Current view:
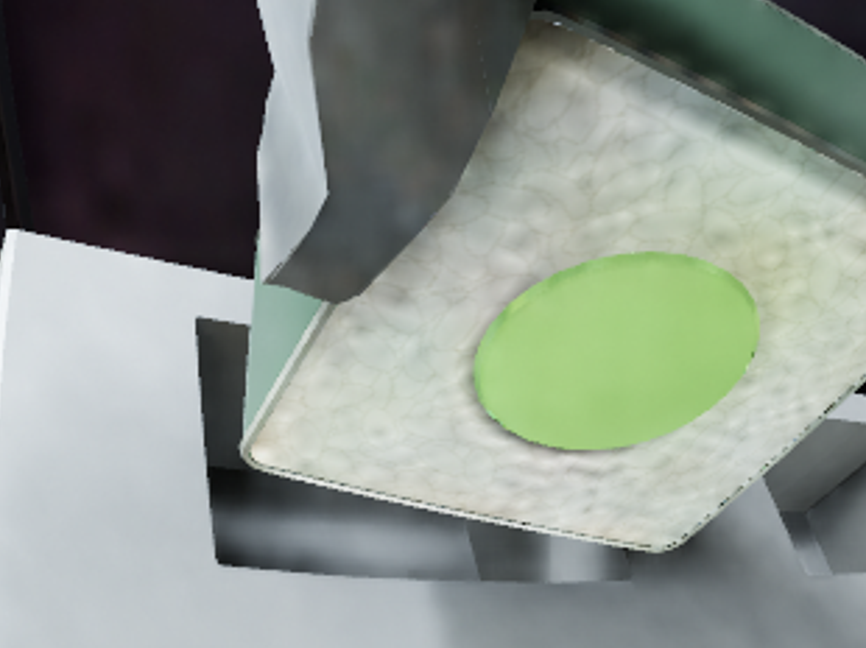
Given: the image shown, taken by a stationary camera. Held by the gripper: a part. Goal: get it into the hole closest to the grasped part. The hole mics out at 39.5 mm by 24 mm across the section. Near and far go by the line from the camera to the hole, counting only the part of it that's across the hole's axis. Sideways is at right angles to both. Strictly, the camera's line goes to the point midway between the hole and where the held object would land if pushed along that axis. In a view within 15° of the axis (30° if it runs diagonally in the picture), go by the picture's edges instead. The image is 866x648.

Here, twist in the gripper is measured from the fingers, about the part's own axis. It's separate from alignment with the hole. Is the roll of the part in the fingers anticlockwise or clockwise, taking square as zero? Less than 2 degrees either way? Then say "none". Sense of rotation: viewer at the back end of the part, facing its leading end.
Clockwise
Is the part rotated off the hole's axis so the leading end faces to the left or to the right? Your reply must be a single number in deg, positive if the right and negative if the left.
0.9
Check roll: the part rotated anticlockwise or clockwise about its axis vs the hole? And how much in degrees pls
Clockwise, 8.8 degrees
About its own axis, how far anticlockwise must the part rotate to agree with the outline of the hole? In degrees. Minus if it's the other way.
8.8
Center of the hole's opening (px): (421, 457)
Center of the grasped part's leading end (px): (459, 407)
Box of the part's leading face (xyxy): [232, 249, 668, 556]
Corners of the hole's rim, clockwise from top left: (194, 313), (562, 378), (635, 582), (216, 568)
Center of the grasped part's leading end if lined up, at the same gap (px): (465, 405)
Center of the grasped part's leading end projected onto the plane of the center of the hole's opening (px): (414, 460)
